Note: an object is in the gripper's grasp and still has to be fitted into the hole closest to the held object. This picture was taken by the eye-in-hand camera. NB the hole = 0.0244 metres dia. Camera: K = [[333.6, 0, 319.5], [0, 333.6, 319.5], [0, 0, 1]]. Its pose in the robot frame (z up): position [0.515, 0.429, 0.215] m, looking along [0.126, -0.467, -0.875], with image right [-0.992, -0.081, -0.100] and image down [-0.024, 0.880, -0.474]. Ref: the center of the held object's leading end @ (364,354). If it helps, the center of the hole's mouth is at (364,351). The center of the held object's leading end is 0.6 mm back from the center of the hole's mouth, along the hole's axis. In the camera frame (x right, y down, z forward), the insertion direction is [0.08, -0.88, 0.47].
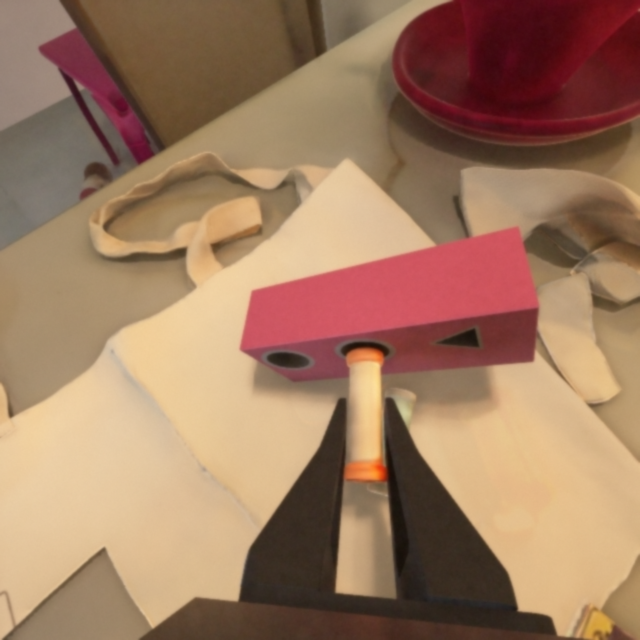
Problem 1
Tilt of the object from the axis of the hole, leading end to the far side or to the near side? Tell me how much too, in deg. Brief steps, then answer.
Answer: If it were straight, the object would be seen about 68° from end-on
It's seen about 66° from end-on
Its tail end leans 68 - 66 = 2° to the near side, so its leading end points to the far side
So: 2° to the far side

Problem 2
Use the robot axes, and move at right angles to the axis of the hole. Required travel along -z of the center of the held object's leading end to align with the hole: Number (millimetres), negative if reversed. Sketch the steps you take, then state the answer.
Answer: Move right ≈ 0.0 mm, along [-1.00, 0.00, 0.01]
Move to the far side ≈ -2.1 mm, along [-0.01, 0.00, -1.00]
z: 0.0 × 0.01 + -2.1 × -1.0 = 2.1 mm
So: -2.1

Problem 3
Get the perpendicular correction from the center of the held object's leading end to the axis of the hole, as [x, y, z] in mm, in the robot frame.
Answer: [0.0, 0.0, 2.1]

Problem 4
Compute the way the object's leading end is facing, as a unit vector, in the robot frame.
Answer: [0.03, -1.00, -0.04]

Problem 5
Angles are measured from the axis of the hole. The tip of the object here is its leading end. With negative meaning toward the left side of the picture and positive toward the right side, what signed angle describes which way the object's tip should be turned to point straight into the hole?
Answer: +2°

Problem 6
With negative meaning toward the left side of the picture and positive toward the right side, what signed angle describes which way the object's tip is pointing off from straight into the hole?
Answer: -2°

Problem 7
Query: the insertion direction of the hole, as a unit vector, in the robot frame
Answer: [0.00, -1.00, 0.00]

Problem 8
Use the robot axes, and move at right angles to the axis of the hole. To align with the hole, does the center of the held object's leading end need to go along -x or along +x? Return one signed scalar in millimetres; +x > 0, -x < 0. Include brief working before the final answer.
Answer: Move right ≈ 0.0 mm, along [-1.00, 0.00, 0.01]
Move to the far side ≈ -2.1 mm, along [-0.01, 0.00, -1.00]
x: 0.0 × -1.0 + -2.1 × -0.01 = 0.0 mm
So: 0.0

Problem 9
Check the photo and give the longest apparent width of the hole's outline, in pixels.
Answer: 49

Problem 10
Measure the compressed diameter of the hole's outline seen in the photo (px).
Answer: 19

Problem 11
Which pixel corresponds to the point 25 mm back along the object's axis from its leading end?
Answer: (365,403)

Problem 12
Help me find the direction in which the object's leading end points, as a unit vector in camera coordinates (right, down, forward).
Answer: [0.06, -0.86, 0.50]

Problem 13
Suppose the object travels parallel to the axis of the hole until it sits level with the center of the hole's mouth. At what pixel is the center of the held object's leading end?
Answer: (364,353)
